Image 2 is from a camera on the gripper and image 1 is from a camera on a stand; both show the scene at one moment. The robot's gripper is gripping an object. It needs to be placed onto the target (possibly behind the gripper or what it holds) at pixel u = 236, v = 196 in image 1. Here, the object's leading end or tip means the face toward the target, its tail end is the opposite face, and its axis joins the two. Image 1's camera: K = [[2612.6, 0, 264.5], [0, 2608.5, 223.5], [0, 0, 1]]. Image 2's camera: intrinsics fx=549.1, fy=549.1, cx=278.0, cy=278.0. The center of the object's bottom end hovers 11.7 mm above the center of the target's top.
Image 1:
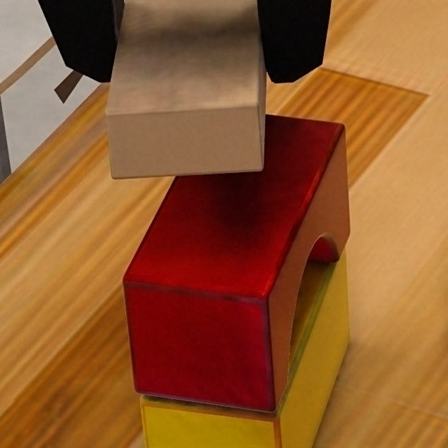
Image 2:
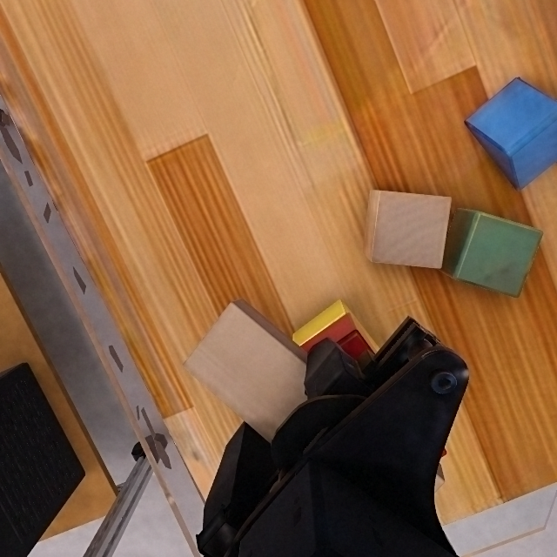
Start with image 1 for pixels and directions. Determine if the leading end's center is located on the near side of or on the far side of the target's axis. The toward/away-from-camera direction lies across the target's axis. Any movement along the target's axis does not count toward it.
far side

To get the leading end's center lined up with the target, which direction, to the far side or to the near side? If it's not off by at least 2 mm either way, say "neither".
near side

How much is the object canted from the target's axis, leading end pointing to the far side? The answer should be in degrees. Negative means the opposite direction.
-12

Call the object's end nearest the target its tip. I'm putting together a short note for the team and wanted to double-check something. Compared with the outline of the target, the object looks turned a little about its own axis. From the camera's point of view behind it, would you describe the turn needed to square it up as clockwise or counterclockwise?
Clockwise

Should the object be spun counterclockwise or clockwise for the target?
Clockwise

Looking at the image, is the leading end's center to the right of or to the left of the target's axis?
left

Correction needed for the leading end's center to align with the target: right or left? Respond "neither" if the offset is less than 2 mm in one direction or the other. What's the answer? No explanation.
right
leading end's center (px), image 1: (196, 88)
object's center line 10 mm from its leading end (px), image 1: (192, 43)
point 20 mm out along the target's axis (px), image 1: (230, 114)
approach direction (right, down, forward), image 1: [0.06, 0.80, 0.60]
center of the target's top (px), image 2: (371, 415)
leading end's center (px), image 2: (313, 408)
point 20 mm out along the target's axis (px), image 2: (379, 439)
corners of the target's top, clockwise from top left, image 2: (291, 374), (357, 329), (449, 455), (383, 497)
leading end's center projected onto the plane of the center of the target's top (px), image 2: (312, 396)
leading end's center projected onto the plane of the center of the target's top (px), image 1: (200, 135)

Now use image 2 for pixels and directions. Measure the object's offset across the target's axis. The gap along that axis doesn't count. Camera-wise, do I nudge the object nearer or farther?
farther
